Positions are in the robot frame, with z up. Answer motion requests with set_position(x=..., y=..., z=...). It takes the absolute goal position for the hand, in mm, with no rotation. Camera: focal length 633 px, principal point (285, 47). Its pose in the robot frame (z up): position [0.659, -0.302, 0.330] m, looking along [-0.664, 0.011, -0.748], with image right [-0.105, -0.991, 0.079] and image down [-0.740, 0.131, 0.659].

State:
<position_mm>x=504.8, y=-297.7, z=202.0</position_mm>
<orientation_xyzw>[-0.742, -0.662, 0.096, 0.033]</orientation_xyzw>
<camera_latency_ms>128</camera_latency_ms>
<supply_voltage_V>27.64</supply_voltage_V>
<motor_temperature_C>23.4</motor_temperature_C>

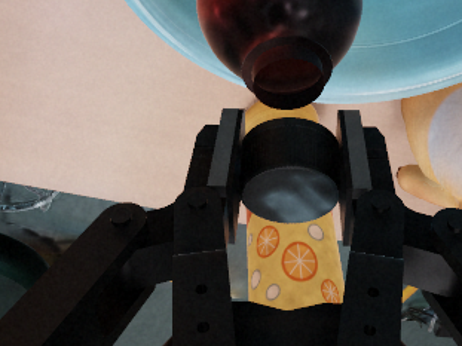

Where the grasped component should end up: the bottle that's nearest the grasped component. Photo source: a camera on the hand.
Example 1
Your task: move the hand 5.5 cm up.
set_position(x=504.8, y=-297.7, z=257.0)
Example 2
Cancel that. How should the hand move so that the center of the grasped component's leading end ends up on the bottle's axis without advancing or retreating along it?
set_position(x=506.2, y=-299.7, z=202.0)
